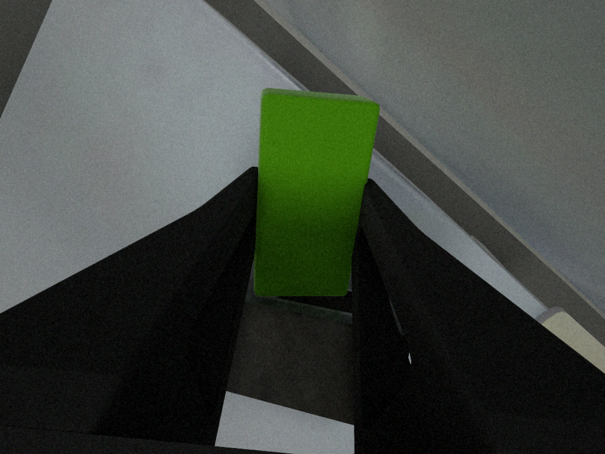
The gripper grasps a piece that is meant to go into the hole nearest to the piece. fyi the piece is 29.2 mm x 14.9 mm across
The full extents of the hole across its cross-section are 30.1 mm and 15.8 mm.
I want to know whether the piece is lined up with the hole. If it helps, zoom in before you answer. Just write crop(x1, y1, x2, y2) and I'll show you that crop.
crop(70, 20, 400, 350)
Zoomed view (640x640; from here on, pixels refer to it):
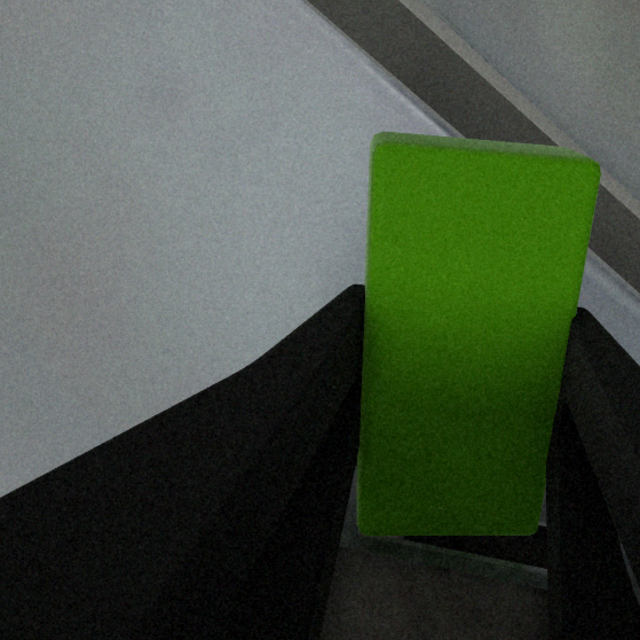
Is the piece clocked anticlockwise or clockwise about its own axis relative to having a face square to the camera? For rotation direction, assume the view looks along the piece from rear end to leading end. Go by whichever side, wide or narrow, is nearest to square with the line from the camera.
anticlockwise
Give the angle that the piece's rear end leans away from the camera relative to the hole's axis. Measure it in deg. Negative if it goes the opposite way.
-11
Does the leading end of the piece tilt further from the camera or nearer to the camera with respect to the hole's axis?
further
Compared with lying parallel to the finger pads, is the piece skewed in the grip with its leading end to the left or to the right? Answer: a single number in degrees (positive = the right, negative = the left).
0
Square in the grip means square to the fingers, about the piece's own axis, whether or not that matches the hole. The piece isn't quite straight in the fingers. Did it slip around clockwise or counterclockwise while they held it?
It slipped around counterclockwise, 9 degrees.
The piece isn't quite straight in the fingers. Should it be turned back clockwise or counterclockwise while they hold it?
It should be turned back clockwise, 9 degrees.
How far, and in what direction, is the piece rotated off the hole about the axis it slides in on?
22 degrees counterclockwise
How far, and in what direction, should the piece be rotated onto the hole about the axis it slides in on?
22 degrees clockwise
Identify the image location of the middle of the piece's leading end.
(444, 512)
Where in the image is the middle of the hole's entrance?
(476, 532)
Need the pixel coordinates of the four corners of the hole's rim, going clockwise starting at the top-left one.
(405, 499), (570, 531), (562, 572), (376, 533)
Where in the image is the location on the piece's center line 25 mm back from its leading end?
(458, 376)
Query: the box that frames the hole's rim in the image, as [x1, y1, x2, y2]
[376, 499, 570, 572]
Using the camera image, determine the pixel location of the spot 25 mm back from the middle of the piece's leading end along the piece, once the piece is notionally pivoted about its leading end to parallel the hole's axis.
(460, 366)
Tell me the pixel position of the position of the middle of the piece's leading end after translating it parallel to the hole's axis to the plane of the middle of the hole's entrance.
(442, 528)
